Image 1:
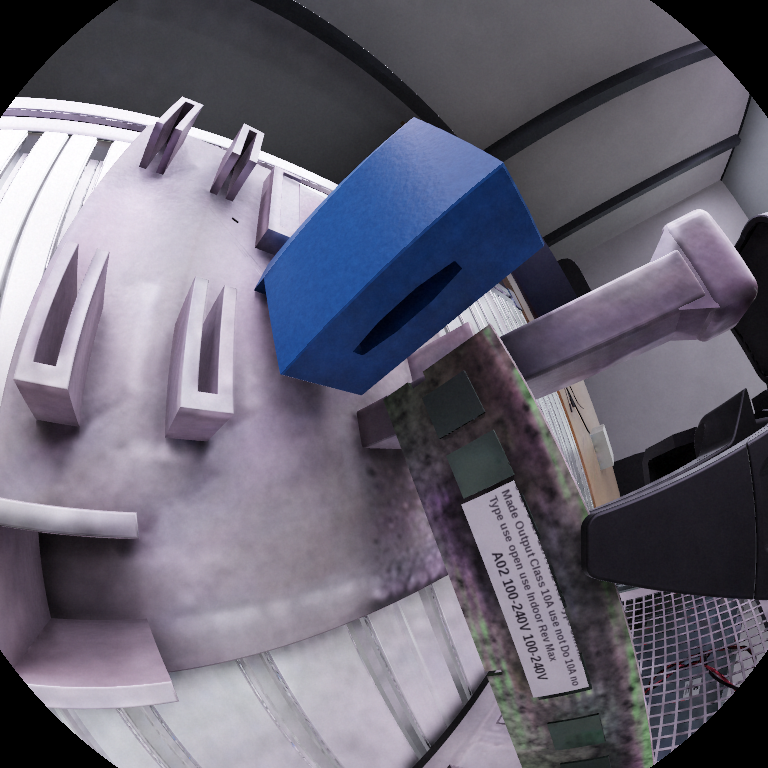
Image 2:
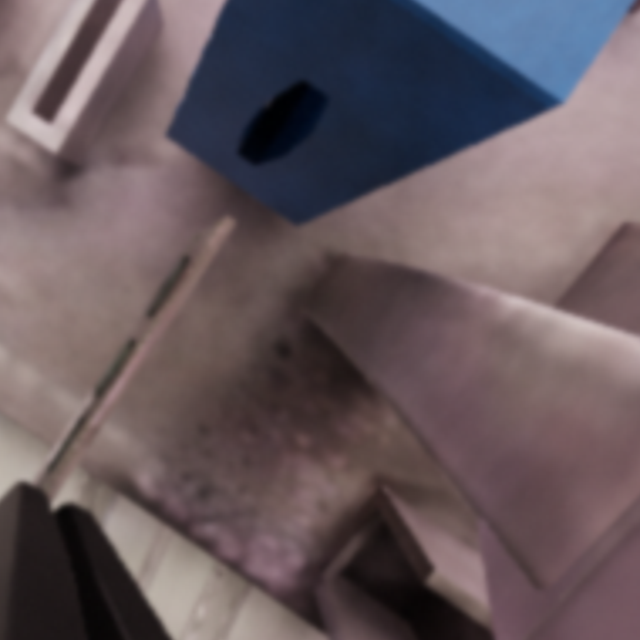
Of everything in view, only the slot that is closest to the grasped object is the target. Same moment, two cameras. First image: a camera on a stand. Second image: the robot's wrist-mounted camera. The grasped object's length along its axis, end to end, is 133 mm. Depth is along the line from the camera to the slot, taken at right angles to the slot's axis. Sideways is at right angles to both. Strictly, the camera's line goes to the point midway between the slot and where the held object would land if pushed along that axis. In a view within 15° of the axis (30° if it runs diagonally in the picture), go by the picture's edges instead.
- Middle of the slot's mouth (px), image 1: (405, 311)
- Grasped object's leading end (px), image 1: (434, 364)
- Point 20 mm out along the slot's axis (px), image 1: (439, 372)
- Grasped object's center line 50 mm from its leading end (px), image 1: (526, 578)
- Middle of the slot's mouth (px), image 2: (275, 131)
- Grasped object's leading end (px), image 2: (211, 230)
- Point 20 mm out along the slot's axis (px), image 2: (200, 242)
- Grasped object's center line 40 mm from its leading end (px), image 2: (67, 450)
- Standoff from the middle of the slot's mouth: 18 mm
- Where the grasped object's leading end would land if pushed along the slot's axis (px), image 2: (277, 132)
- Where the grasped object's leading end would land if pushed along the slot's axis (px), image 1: (405, 312)
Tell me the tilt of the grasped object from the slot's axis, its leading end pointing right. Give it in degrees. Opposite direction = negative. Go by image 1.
3
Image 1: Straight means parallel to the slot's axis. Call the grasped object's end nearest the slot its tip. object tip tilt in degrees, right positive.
3
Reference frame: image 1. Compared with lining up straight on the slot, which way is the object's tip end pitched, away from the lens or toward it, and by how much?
Toward the lens, 2°
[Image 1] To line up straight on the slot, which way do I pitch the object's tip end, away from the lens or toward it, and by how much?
Away from the lens, 2°
